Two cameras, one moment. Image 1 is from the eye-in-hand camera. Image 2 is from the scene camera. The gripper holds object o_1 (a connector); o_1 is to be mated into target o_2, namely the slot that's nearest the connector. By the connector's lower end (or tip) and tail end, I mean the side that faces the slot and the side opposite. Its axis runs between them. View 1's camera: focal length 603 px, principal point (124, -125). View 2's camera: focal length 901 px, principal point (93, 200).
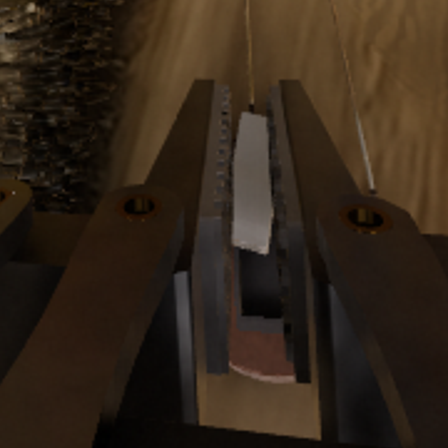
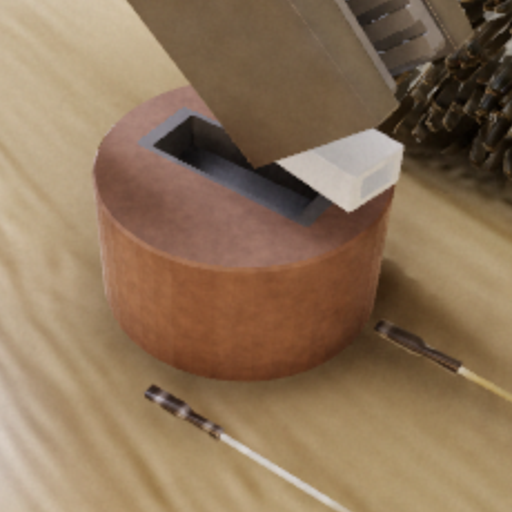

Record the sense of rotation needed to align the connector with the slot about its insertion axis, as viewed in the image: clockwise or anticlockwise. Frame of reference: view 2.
anticlockwise
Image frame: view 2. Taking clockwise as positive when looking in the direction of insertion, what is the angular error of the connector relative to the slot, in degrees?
11.9°
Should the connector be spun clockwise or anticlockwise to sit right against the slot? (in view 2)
anticlockwise
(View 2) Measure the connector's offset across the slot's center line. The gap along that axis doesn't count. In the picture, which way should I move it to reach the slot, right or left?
left
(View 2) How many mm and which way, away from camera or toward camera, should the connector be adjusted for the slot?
5.0 mm away from the camera.
